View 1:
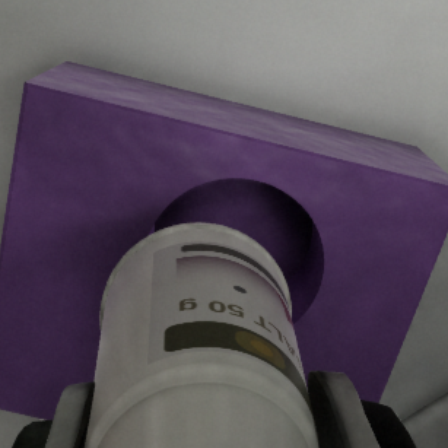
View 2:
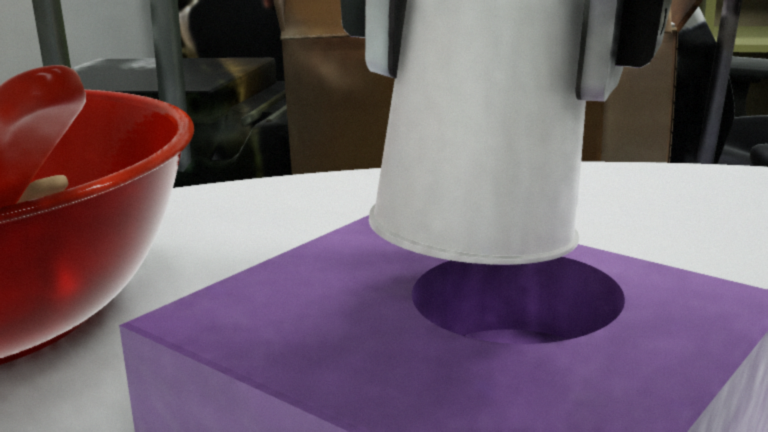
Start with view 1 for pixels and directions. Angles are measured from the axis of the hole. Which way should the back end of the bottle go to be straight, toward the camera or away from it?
Away from the camera, by 5.3°.
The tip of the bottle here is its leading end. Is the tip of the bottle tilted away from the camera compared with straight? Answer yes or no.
yes
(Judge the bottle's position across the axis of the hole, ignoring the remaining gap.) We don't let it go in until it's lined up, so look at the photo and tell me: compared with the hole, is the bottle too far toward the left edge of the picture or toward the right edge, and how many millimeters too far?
Toward the left edge, 9 mm
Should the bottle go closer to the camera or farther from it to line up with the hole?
Closer
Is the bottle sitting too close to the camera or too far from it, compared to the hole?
Too far
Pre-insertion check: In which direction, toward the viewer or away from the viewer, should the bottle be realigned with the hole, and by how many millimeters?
Toward the viewer, 5 mm
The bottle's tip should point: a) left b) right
b
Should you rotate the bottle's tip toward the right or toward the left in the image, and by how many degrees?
Toward the right, 3.5°
